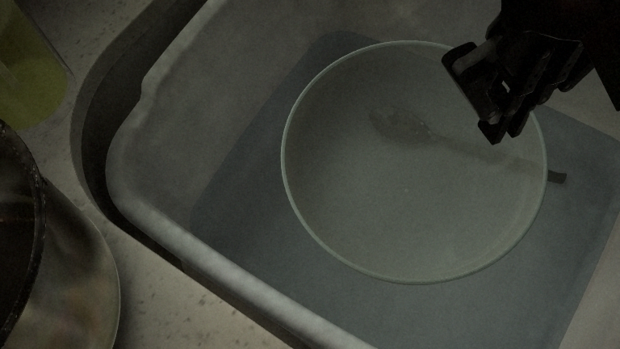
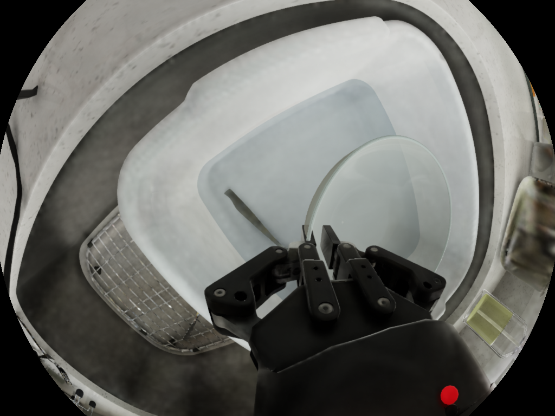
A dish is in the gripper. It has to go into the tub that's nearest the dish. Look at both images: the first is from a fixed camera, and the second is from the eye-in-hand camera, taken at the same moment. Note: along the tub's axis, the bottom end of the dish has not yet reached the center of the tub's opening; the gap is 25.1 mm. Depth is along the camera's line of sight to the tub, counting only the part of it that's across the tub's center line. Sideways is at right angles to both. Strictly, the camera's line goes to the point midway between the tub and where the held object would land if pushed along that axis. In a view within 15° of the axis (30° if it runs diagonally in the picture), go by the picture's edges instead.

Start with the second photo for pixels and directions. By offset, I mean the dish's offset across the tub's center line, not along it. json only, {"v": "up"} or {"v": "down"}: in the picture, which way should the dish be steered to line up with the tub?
{"v": "down"}
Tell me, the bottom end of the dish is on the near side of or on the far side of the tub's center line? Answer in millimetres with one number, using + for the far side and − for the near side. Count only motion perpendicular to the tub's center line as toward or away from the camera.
0.4
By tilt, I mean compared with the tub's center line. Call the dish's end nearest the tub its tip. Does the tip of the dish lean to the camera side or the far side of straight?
It leans to the far side, by 4°.
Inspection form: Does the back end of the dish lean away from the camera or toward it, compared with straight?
The back end leans 4° toward the camera.
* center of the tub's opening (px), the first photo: x=404, y=186
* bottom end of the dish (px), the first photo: x=403, y=186
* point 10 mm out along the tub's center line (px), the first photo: x=405, y=181
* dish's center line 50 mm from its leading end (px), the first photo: x=410, y=161
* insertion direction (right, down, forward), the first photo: [0.11, 0.47, 0.88]
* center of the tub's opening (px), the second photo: x=347, y=224
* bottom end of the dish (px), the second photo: x=363, y=223
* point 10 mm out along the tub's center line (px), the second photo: x=350, y=227
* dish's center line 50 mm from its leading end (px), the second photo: x=389, y=235
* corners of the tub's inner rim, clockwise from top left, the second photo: x=177, y=182, x=369, y=67, x=428, y=245, x=312, y=332
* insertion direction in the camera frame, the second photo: [-0.16, -0.29, 0.94]
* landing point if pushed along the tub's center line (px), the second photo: x=352, y=216
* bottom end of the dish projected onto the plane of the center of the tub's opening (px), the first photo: x=403, y=200
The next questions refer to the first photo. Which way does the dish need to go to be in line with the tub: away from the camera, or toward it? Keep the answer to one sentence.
It needs to go away from the camera.
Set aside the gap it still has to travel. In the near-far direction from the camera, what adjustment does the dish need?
Move it farther from the camera.
